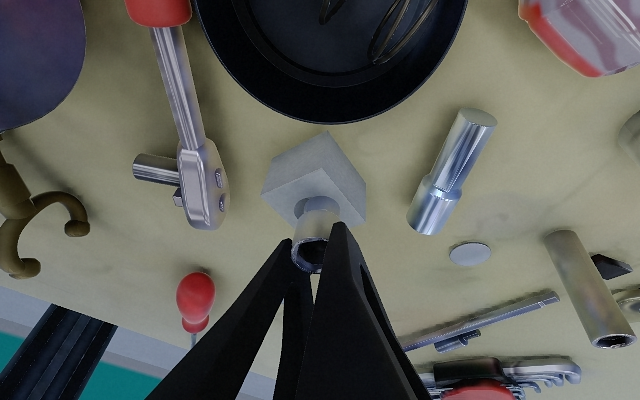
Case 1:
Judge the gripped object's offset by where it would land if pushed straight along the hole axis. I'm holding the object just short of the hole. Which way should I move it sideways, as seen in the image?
Left.

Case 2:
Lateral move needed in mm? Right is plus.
-2.2 mm

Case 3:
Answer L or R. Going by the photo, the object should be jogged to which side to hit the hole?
L

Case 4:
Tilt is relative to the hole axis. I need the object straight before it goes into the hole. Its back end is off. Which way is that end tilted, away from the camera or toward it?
Toward the camera.

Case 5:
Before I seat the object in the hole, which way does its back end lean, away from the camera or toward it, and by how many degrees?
Toward the camera, by 9 degrees.

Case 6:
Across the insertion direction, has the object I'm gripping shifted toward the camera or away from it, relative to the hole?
It has shifted toward the camera.

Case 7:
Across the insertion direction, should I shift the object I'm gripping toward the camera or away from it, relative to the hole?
I should shift it away from the camera.
